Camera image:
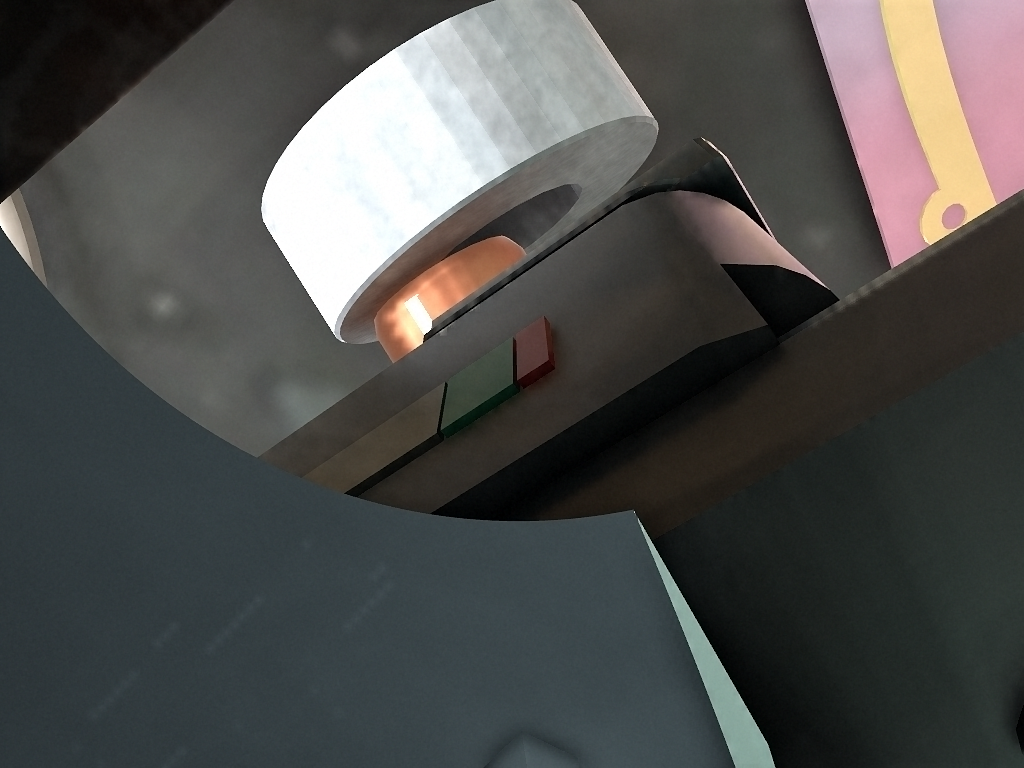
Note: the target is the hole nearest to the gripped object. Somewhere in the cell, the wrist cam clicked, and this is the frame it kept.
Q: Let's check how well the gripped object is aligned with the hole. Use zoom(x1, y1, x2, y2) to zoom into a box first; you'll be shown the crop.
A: zoom(200, 40, 670, 510)
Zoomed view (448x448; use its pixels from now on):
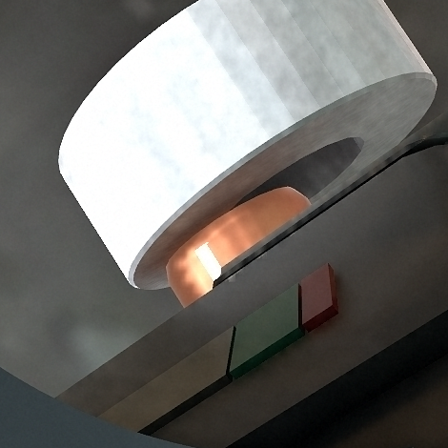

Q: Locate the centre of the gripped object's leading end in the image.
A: (230, 230)

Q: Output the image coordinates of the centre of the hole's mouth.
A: (286, 193)

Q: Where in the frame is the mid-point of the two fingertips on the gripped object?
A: (305, 325)

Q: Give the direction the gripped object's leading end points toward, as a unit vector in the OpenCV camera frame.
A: [-0.54, -0.84, 0.05]

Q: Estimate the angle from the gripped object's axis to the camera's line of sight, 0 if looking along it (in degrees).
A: 78 degrees

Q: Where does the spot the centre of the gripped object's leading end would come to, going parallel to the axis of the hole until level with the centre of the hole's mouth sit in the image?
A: (227, 224)

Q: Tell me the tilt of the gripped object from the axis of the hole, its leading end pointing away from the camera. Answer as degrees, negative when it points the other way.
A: -1

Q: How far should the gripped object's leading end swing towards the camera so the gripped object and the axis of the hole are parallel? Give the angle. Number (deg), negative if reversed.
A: -1

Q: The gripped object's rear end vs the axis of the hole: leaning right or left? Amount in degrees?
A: 0 degrees

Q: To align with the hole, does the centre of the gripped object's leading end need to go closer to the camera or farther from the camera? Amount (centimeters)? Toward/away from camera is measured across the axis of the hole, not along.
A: farther, 0.48 cm

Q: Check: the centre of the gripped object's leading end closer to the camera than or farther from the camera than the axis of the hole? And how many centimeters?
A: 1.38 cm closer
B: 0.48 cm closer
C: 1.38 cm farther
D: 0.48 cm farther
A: B

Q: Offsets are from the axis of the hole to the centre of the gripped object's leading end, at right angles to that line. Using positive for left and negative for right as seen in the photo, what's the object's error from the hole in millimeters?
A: +10.9 mm

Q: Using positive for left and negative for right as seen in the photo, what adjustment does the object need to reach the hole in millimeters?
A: -10.9 mm

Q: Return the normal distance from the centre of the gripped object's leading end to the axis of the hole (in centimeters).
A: 1.19 cm
